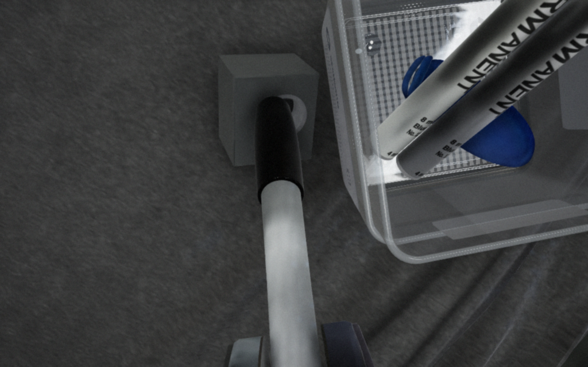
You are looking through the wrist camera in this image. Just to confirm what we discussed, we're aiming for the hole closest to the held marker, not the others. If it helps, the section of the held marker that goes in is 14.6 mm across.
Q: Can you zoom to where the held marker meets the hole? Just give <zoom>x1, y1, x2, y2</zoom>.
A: <zoom>190, 20, 370, 200</zoom>
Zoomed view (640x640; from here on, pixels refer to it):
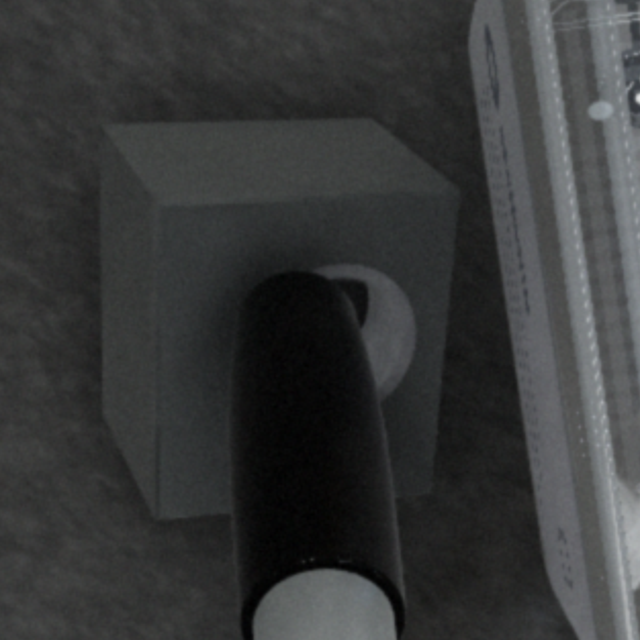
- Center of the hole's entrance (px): (336, 345)
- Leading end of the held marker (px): (295, 319)
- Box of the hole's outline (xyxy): [268, 278, 402, 409]
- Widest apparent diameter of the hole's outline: 141 px
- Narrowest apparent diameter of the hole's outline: 123 px
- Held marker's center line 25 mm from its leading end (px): (307, 447)
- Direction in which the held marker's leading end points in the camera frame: [-0.08, -0.62, 0.78]
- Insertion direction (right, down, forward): [-0.33, -0.49, 0.81]
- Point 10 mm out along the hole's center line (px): (365, 379)
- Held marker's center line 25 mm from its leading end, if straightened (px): (371, 412)
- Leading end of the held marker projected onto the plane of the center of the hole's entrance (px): (286, 308)
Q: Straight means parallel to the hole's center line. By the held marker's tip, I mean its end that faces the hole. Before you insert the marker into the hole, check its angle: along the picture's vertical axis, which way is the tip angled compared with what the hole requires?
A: Up
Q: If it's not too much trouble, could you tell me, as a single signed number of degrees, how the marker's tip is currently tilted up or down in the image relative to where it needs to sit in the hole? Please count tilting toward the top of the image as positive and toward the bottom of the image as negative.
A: +7°
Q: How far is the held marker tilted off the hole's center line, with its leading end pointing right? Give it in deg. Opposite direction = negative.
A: 14
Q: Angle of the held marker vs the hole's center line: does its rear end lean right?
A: No
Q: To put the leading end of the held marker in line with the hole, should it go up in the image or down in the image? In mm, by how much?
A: 5.2 mm down
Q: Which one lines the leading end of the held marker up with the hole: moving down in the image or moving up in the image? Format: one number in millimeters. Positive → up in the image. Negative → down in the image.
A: -5.2
